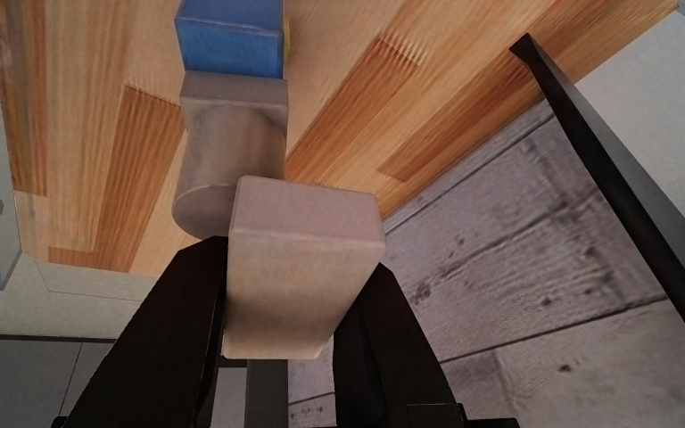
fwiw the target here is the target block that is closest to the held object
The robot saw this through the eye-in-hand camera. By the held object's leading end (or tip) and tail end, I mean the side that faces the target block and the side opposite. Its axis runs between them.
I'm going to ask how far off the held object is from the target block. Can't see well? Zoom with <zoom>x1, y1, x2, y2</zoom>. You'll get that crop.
<zoom>140, 88, 480, 428</zoom>
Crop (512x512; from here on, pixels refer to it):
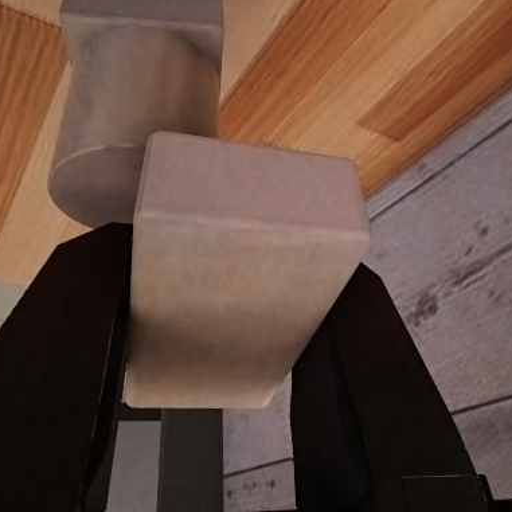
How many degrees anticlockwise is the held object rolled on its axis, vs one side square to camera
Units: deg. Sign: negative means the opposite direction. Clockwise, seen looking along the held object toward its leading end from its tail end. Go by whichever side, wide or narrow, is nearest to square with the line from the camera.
-8
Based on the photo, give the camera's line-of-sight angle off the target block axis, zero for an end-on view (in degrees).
57°
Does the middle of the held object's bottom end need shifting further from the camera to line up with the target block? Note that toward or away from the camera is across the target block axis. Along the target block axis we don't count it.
No
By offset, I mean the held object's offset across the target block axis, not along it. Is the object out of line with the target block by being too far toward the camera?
No
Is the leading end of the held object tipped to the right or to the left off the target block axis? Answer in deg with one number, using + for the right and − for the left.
3
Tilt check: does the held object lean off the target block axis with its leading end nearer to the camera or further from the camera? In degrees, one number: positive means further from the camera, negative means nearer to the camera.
7
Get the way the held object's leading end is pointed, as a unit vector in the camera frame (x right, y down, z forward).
[-0.08, -0.75, 0.66]
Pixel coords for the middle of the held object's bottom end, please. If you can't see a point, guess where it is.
(224, 262)
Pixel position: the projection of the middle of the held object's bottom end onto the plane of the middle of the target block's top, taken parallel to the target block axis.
(223, 212)
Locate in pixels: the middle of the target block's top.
(138, 198)
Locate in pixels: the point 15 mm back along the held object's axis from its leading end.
(222, 342)
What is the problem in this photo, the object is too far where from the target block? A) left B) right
B
